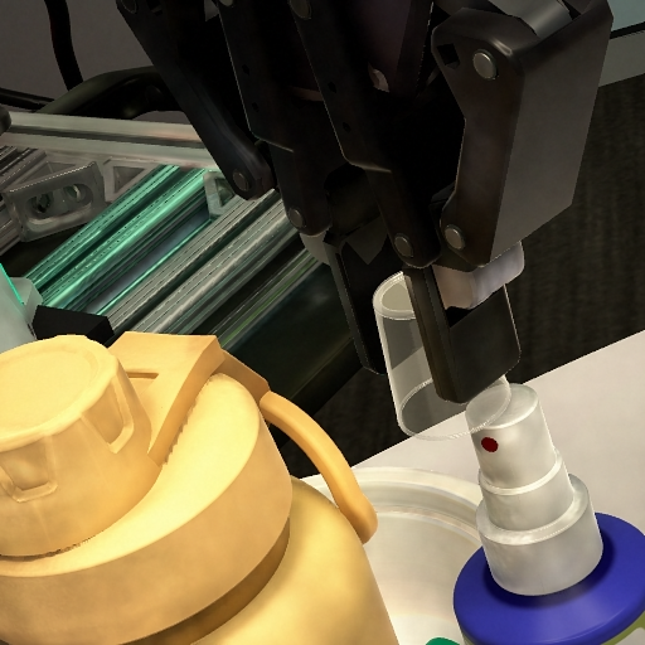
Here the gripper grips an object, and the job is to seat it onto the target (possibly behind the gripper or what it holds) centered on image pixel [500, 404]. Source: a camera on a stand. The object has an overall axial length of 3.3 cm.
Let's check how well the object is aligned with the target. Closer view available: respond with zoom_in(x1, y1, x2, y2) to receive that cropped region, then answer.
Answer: zoom_in(300, 290, 590, 580)
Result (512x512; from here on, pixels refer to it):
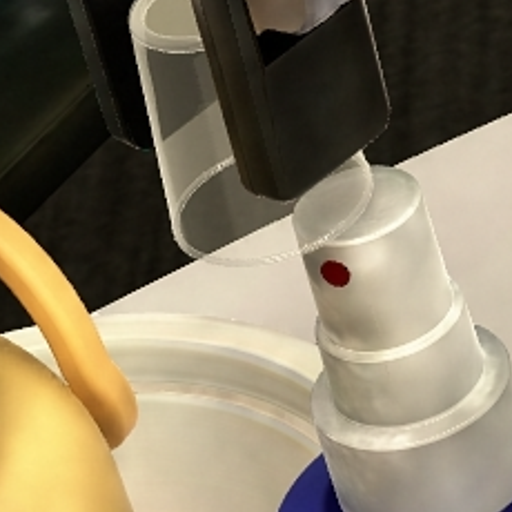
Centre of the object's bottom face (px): (272, 204)
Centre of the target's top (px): (355, 202)
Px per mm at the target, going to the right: 7.6
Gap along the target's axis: 1.4 mm
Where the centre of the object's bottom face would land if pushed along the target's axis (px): (275, 213)
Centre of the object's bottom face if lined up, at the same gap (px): (352, 194)
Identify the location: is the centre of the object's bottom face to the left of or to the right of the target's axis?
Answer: Left
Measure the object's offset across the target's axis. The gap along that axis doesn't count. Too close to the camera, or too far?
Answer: Too far.
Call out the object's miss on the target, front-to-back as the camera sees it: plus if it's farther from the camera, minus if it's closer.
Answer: +3.3 mm
